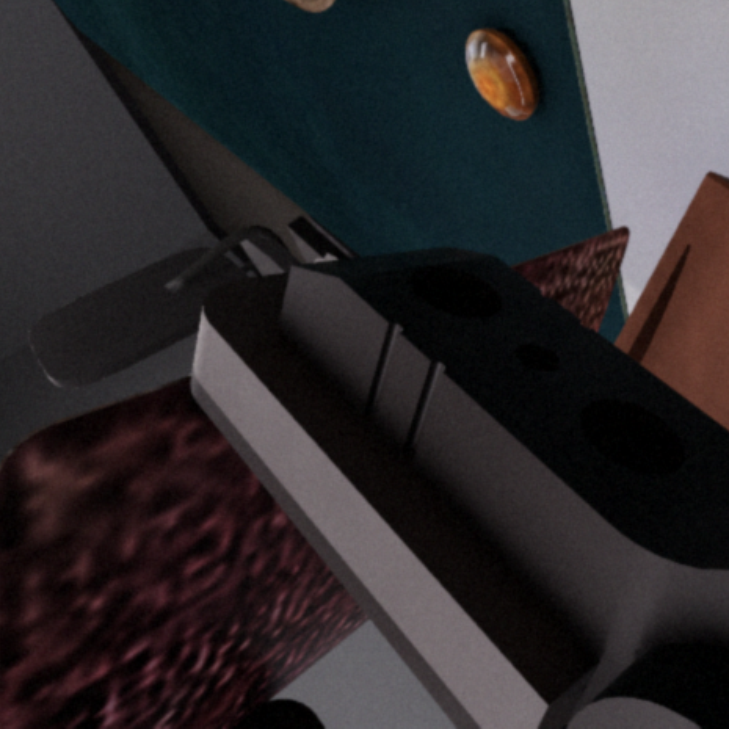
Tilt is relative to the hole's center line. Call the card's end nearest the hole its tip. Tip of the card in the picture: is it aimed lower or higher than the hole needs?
higher

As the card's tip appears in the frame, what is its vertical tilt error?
Tip tilted up

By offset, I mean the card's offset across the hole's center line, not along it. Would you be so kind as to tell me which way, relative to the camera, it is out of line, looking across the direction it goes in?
Away from the camera

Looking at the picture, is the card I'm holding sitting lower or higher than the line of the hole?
higher

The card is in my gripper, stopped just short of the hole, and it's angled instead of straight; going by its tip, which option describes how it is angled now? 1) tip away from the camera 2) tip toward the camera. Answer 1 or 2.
1

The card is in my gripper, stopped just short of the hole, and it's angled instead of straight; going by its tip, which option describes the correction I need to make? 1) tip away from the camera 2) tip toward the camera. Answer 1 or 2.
2
